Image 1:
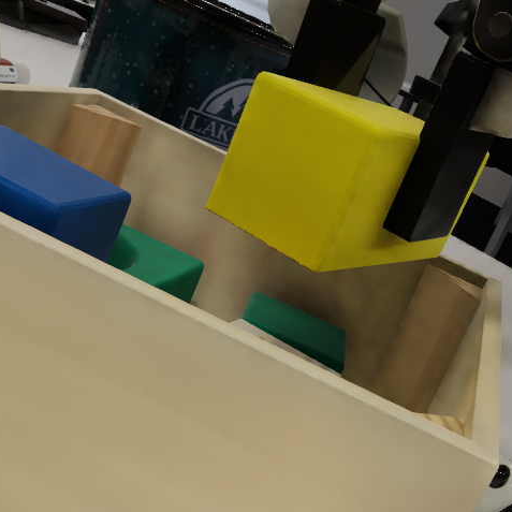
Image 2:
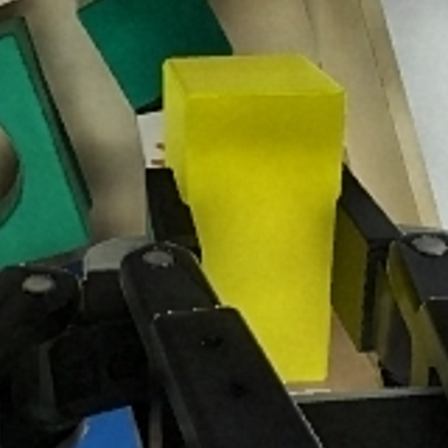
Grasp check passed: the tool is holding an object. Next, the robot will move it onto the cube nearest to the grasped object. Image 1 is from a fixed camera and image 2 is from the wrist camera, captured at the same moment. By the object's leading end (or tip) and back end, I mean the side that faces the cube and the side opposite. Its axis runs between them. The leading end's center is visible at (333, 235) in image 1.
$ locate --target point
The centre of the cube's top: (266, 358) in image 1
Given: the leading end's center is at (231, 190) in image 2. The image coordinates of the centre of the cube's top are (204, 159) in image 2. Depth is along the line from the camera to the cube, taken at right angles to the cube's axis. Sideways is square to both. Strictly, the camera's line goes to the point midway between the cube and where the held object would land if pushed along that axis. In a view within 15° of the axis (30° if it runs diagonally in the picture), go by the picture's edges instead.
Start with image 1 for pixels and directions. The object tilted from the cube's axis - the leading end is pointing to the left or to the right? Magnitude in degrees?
1.2° right
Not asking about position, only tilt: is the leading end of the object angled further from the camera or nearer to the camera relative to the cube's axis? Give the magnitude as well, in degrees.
1.8° further
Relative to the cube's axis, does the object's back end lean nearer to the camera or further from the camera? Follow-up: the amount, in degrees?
1.8° nearer
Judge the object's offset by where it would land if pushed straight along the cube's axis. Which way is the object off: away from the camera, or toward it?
away
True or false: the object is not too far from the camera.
False
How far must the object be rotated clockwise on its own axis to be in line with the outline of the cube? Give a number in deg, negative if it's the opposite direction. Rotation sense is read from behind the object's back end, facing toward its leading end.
-9.4
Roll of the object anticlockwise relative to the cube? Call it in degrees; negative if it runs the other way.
-9.4
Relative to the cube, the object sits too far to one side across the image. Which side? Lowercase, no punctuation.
right
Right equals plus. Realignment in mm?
-2.7 mm
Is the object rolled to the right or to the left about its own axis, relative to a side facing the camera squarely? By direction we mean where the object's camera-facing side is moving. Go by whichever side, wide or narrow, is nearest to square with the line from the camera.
Left
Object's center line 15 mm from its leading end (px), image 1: (359, 172)
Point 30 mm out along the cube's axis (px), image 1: (318, 240)
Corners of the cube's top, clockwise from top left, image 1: (177, 339), (240, 316), (346, 375), (298, 409)
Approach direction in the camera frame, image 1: [-0.40, 0.87, 0.27]
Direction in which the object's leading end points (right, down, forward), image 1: [-0.38, 0.87, 0.31]
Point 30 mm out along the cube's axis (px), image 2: (223, 201)
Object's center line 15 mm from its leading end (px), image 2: (243, 218)
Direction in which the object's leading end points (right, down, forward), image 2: [-0.03, -0.33, 0.94]
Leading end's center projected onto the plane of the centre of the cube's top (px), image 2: (210, 146)
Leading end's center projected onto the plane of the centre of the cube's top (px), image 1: (279, 359)
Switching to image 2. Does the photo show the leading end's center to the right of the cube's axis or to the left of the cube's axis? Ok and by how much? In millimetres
2.6 mm right
